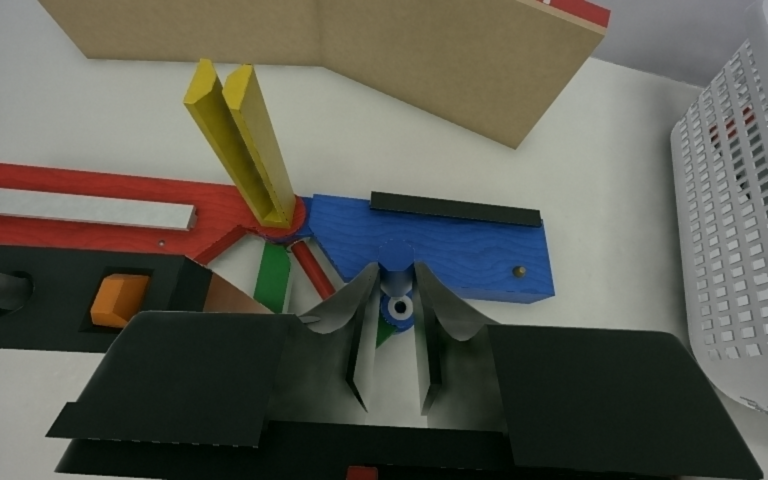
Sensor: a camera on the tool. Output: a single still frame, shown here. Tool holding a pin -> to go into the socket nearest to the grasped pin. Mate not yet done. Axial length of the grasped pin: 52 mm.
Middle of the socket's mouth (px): (400, 306)
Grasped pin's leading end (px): (396, 298)
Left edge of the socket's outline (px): (393, 306)
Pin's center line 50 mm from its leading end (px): (396, 257)
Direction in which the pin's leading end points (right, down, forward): [0.03, 0.54, 0.84]
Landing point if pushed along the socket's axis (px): (393, 302)
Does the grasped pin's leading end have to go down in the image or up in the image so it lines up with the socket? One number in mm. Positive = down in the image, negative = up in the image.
2.7
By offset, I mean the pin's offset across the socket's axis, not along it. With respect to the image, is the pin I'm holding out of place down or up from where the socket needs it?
up
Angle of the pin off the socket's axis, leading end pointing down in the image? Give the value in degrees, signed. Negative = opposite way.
10.0
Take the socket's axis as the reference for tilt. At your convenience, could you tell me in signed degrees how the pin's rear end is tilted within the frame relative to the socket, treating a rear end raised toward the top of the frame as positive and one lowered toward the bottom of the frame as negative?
+10.0°
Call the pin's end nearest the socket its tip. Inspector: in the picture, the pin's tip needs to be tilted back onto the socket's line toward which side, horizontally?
Left
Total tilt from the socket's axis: 13.0 deg
